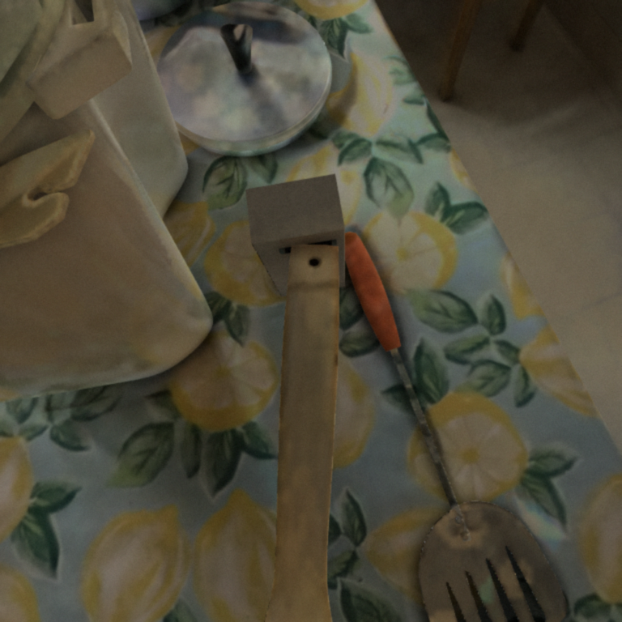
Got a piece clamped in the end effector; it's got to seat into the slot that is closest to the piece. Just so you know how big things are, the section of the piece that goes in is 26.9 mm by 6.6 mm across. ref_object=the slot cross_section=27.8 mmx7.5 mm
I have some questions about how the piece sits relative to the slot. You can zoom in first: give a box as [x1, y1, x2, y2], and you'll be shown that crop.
[220, 230, 420, 430]
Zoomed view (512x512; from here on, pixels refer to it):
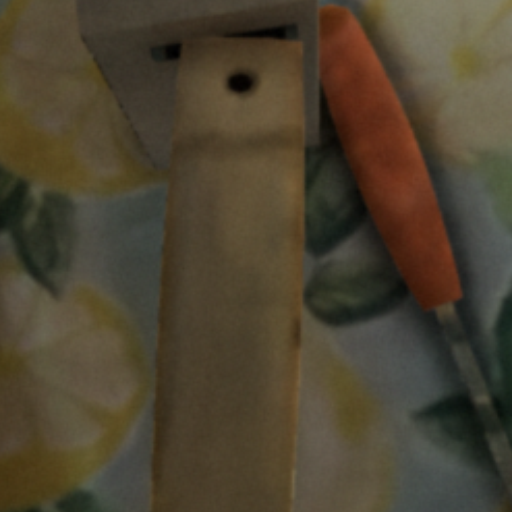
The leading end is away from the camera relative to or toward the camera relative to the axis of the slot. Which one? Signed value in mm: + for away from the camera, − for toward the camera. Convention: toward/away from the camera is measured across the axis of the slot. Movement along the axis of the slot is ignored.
-5.0
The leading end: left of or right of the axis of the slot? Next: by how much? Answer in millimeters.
3.5 mm right
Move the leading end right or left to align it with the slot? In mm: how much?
3.5 mm left
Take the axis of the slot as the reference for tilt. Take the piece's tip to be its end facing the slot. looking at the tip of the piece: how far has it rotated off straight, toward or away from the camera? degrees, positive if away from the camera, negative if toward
+16°
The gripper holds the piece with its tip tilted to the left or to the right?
The tip is tilted to the right.
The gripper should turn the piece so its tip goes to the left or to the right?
So the tip goes to the left.
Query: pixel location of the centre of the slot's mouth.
(224, 44)
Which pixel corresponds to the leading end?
(240, 44)
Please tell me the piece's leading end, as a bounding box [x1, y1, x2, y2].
[182, 33, 297, 53]
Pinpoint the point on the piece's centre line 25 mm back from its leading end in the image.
(237, 138)
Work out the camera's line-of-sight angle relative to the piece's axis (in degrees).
50
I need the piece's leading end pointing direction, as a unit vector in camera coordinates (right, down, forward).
[0.03, -0.86, 0.51]
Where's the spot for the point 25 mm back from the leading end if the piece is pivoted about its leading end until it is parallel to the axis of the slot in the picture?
(257, 152)
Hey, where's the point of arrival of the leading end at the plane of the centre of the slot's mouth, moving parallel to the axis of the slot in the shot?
(238, 32)
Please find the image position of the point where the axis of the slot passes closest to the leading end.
(226, 55)
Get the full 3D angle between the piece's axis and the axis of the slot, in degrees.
18
